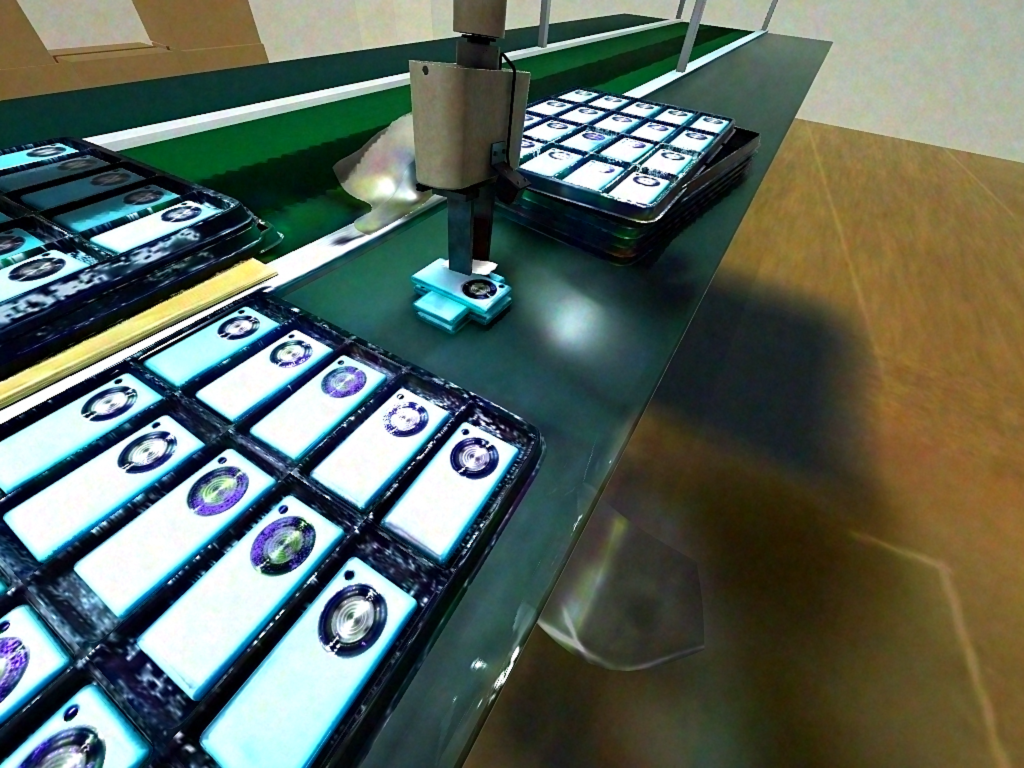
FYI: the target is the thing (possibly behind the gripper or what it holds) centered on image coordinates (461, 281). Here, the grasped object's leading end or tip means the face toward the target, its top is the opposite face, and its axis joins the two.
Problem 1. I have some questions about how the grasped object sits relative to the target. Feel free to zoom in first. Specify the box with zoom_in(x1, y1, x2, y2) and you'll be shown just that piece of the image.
zoom_in(390, 170, 580, 360)
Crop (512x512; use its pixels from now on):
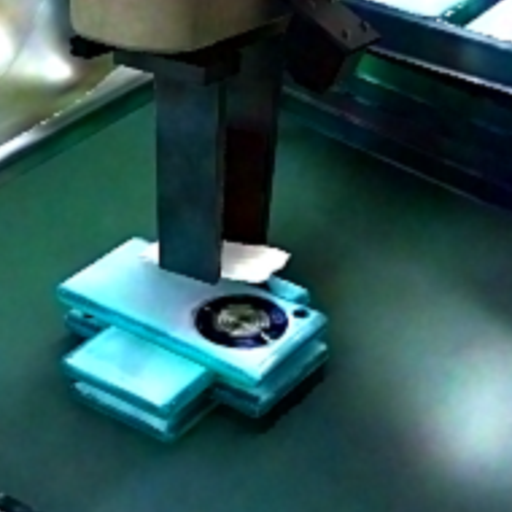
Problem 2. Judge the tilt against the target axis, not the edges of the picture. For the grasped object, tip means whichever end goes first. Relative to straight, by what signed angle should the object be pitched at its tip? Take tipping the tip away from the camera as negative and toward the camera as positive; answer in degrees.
-11.1°
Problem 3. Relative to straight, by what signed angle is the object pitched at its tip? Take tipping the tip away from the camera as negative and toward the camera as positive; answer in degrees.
+11.1°
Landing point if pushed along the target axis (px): (215, 283)
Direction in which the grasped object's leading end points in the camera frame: [-0.01, 0.80, 0.60]
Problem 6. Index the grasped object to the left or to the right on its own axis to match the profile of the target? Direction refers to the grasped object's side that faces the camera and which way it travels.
Left
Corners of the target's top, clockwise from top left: (55, 285), (136, 233), (328, 313), (255, 375)
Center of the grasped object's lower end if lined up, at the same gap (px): (190, 276)
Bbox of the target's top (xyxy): [55, 233, 328, 375]
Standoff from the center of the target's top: 11 mm
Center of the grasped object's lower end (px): (215, 261)
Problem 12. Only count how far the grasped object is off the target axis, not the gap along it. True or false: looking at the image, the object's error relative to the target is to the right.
True
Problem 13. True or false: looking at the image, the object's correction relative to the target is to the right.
False
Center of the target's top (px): (191, 299)
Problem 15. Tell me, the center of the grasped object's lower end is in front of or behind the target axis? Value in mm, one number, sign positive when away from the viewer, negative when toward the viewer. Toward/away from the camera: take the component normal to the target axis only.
12
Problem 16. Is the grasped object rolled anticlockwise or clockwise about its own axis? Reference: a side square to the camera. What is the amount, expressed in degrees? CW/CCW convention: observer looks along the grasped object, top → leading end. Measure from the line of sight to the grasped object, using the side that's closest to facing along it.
31.5° clockwise
